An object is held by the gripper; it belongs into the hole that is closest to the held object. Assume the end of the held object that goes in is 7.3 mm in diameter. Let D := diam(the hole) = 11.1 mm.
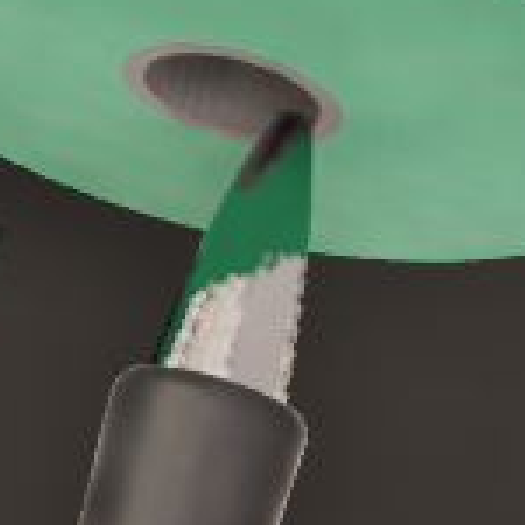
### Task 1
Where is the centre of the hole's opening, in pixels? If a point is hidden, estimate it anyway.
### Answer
(232, 95)

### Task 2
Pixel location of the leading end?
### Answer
(293, 118)

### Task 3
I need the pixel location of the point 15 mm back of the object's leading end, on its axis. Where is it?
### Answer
(228, 348)

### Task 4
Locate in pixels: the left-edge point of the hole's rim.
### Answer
(143, 73)

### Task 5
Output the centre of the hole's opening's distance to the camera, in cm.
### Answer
12.2 cm

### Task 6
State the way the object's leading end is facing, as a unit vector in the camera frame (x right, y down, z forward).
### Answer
[0.27, -0.93, 0.26]

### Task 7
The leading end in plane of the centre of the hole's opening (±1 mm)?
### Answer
Yes

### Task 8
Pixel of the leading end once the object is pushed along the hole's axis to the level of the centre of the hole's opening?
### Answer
(294, 114)

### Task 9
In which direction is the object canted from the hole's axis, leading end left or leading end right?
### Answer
Right

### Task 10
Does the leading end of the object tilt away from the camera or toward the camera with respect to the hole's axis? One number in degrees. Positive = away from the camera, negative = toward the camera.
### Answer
-2

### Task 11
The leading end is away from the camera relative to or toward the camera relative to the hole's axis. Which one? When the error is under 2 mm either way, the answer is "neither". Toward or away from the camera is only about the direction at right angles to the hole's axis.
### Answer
neither
